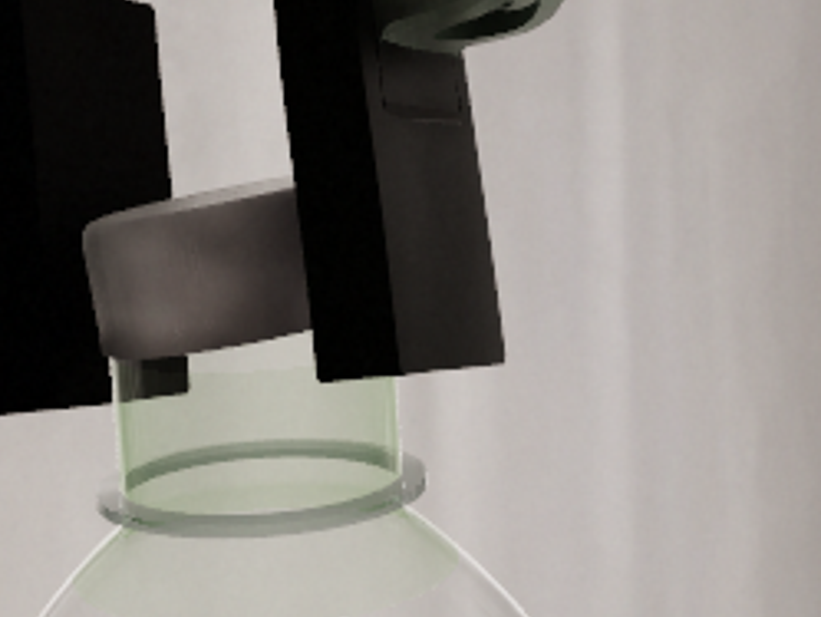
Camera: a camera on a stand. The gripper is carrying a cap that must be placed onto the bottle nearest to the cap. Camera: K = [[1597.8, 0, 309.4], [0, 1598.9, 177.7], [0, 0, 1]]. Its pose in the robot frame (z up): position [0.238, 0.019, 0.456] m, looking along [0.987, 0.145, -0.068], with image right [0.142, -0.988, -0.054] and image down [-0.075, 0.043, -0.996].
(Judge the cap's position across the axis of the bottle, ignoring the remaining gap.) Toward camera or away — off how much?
4.8 mm away from the camera.
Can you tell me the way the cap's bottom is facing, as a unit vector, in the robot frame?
[0.00, -0.14, -0.99]
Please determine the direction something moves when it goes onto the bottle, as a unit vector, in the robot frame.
[0.00, 0.00, -1.00]
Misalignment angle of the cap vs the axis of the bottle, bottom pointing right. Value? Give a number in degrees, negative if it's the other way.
+8
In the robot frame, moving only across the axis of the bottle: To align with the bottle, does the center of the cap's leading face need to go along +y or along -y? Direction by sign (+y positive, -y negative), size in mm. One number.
-0.6
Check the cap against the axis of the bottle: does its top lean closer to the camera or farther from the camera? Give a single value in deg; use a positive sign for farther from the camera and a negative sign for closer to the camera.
+1
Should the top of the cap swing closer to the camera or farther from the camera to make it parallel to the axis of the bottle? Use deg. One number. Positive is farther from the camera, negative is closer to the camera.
-1
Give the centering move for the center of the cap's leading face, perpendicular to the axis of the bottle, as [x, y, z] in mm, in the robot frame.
[-4.8, -0.6, 0.0]
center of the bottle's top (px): (261, 473)
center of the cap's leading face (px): (256, 319)
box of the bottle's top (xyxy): [93, 435, 425, 520]
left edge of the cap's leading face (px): (102, 351)
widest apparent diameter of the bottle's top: 333 px
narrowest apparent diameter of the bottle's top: 83 px
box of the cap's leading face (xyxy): [101, 284, 409, 359]
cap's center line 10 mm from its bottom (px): (233, 207)
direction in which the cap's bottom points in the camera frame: [0.19, 0.98, 0.05]
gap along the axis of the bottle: 12.4 mm
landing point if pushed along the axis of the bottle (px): (264, 459)
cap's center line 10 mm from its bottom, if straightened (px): (249, 205)
